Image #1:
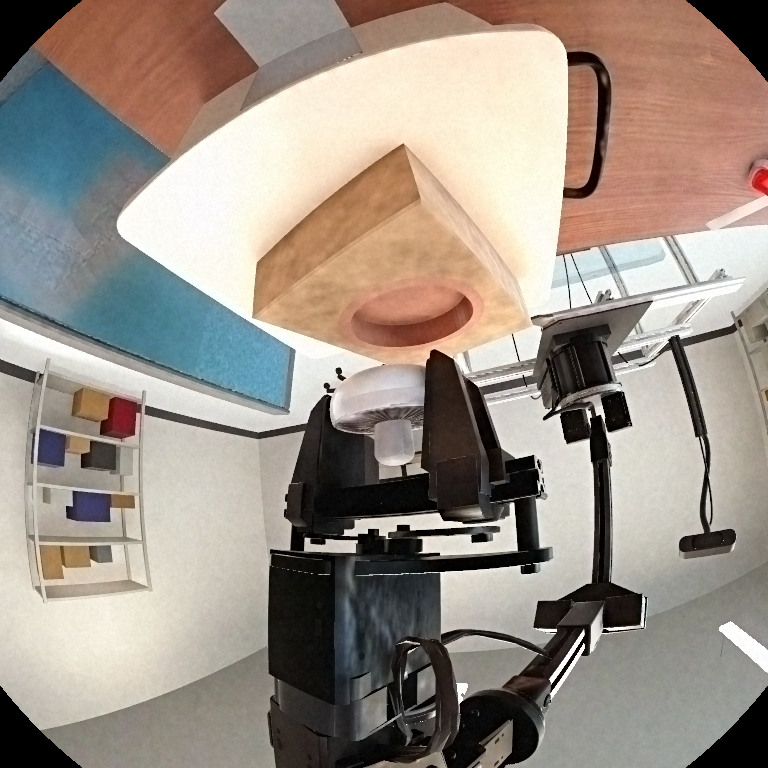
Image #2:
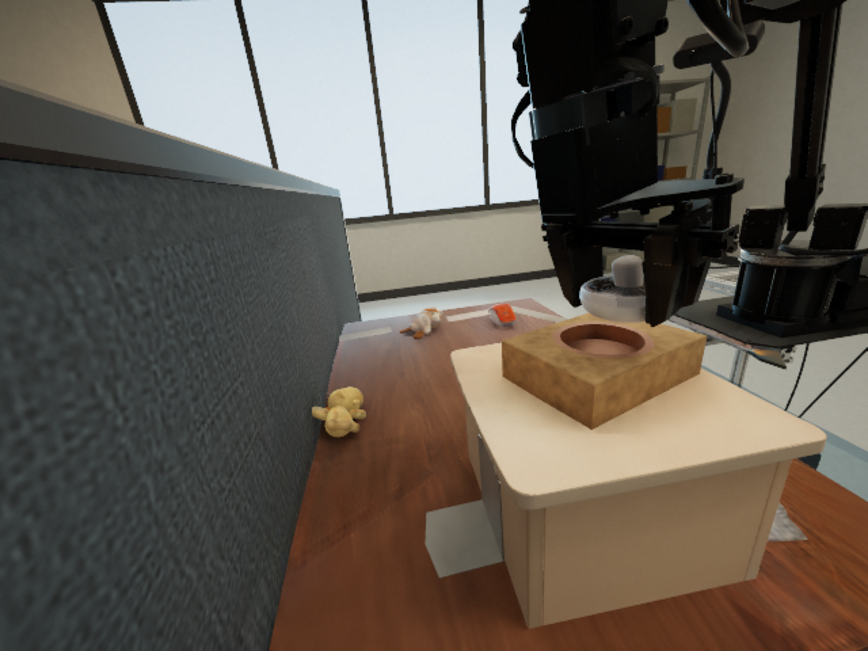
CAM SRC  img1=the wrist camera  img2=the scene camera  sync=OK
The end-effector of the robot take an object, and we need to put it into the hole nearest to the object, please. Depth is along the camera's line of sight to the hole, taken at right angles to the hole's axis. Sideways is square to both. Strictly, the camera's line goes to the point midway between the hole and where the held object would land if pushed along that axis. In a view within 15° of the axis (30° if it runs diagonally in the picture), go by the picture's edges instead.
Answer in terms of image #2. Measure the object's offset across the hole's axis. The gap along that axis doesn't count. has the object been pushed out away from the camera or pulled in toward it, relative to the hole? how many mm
pulled in toward the camera, 8.5 mm

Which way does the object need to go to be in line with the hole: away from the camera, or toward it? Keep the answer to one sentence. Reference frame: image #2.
It needs to go away from the camera.

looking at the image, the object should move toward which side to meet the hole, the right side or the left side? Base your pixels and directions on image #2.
the left side

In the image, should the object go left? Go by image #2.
Yes

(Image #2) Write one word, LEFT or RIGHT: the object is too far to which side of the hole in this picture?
RIGHT
